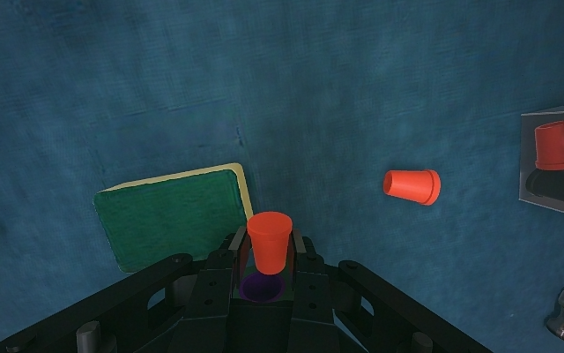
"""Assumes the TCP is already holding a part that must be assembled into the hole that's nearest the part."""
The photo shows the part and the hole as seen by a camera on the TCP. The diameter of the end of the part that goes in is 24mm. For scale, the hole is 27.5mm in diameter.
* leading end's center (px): (270, 264)
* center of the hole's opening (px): (262, 285)
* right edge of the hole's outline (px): (281, 283)
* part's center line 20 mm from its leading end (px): (270, 239)
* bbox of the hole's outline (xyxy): [242, 273, 281, 301]
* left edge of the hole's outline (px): (242, 288)
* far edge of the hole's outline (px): (261, 273)
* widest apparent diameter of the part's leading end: 29 px
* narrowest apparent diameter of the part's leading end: 20 px
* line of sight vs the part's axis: 50°
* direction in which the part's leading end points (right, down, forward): [0.01, 0.95, 0.31]
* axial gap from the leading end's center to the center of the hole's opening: 15 mm
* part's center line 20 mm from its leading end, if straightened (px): (269, 238)
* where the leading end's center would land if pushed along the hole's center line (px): (271, 283)
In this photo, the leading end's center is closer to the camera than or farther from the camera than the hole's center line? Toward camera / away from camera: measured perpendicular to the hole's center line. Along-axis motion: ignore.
farther
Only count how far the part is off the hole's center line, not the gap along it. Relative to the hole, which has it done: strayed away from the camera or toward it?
away
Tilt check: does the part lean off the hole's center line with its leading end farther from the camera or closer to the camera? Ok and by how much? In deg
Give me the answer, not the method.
5° farther
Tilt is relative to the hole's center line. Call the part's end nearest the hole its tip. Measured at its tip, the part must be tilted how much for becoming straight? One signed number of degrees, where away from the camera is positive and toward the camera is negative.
-5°
